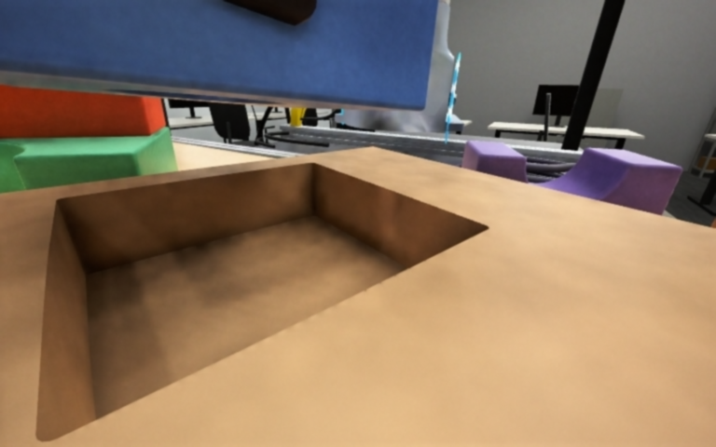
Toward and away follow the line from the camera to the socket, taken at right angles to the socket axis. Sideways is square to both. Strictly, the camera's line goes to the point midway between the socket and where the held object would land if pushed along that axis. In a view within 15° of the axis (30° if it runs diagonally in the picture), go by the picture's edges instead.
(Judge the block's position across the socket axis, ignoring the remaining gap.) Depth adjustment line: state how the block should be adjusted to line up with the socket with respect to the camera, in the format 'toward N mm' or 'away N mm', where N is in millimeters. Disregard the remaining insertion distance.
toward 15.1 mm
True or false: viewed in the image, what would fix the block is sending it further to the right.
True
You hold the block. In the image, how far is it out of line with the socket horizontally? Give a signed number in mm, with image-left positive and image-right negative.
+10.2 mm
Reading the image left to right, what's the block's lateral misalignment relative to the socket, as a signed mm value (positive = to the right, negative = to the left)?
-10.2 mm
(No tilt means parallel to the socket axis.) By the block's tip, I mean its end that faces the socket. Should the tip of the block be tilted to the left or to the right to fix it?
The tip should be tilted to the right.
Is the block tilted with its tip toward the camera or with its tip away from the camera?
It's tilted 5° with its tip toward the camera.
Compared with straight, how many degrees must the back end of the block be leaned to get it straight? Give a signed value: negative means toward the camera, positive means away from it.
-5°
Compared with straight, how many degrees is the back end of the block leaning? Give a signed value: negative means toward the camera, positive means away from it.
+5°
